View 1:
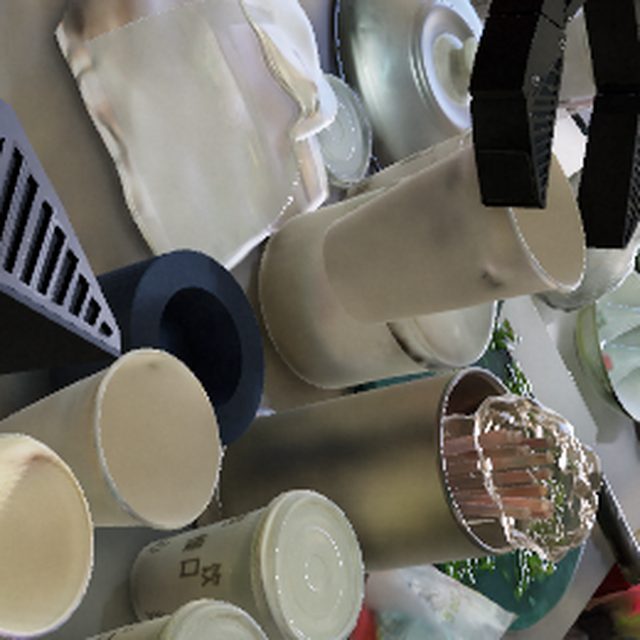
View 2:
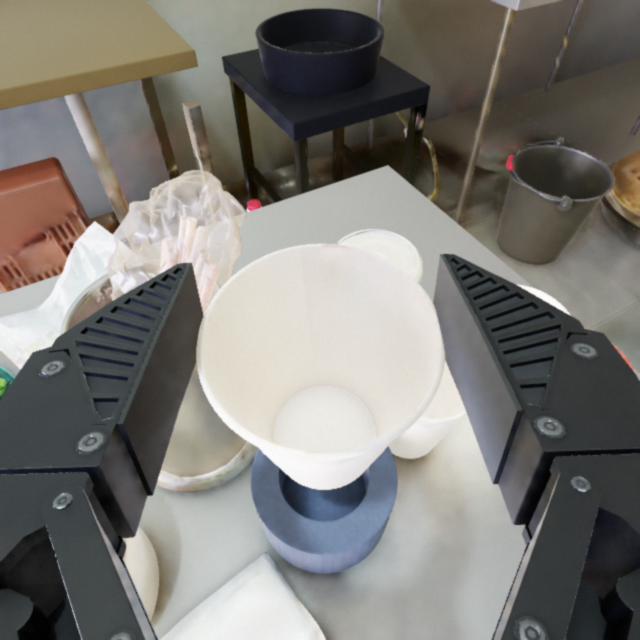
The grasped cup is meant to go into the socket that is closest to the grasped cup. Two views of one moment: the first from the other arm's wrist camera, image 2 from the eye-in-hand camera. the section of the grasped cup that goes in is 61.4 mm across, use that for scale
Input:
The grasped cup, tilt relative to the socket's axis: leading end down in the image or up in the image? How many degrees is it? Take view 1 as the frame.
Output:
Down, 6 deg
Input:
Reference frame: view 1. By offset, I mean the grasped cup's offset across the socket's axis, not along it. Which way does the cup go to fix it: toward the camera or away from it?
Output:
Toward the camera, 5.4 mm.
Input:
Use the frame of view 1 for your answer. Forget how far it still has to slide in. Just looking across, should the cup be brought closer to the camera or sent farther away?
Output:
closer
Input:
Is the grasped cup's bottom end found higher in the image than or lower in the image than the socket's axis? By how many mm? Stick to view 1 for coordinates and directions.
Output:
Higher, 16.5 mm
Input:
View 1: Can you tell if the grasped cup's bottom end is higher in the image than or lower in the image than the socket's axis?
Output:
Higher
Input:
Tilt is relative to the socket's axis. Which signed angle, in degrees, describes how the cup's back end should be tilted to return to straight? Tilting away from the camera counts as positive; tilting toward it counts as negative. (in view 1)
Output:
-3°
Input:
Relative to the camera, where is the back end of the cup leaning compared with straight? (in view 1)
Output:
Away from the camera
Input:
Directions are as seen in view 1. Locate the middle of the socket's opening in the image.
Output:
(202, 347)
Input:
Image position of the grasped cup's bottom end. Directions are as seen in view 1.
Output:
(356, 272)
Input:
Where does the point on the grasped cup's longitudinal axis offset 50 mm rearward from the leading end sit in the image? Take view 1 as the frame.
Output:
(446, 238)
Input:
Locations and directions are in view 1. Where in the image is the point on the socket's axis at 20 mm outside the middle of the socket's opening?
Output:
(231, 340)
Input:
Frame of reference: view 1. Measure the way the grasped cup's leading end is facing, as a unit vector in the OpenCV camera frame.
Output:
[-0.88, 0.21, 0.43]
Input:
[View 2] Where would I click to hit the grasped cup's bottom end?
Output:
(324, 436)
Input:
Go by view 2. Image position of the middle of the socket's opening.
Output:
(324, 473)
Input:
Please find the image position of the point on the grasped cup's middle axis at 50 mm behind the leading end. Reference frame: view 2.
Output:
(322, 396)
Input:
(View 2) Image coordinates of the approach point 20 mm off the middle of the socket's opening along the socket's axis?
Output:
(323, 462)
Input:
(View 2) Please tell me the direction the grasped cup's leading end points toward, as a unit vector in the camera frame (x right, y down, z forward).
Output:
[0.02, 0.55, 0.84]
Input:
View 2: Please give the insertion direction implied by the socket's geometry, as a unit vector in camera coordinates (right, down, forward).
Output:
[0.01, 0.64, 0.77]
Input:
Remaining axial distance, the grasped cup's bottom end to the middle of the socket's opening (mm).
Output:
97.0 mm
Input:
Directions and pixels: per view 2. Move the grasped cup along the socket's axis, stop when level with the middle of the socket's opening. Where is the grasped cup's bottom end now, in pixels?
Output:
(324, 498)
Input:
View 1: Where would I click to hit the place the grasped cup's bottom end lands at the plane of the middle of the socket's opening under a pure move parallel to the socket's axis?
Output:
(200, 314)
